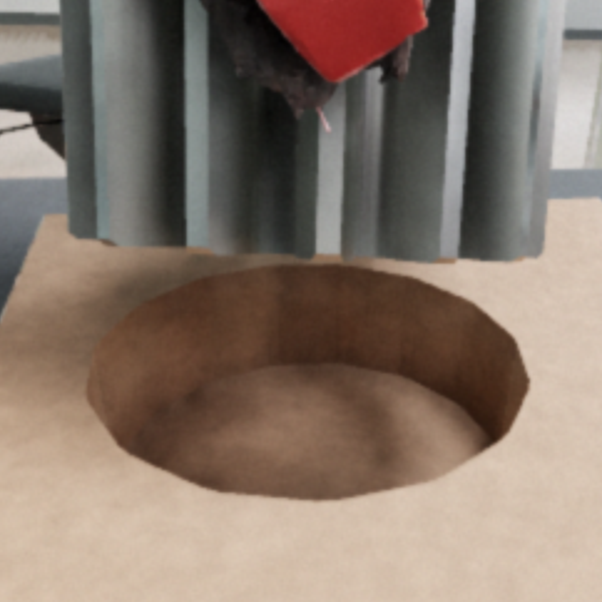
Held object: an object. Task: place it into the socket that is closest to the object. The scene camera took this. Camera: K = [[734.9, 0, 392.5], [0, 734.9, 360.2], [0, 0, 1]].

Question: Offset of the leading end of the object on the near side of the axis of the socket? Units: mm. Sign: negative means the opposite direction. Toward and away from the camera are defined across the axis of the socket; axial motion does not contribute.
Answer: 0
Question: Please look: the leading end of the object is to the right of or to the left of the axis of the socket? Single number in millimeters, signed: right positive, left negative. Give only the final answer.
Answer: 0
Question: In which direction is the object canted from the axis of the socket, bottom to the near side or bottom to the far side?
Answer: near side
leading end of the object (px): [314, 244]
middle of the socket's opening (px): [314, 353]
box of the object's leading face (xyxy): [68, 231, 541, 264]
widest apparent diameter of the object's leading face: 473 px
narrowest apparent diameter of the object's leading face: 25 px
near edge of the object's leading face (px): [317, 261]
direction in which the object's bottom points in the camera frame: [-0.05, 0.98, 0.20]
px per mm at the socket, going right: 9.7
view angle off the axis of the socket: 58.5 deg
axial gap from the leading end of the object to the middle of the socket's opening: 12 mm
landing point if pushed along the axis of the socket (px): [314, 354]
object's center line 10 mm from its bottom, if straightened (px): [314, 138]
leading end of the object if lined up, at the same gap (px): [314, 243]
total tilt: 20.3 deg
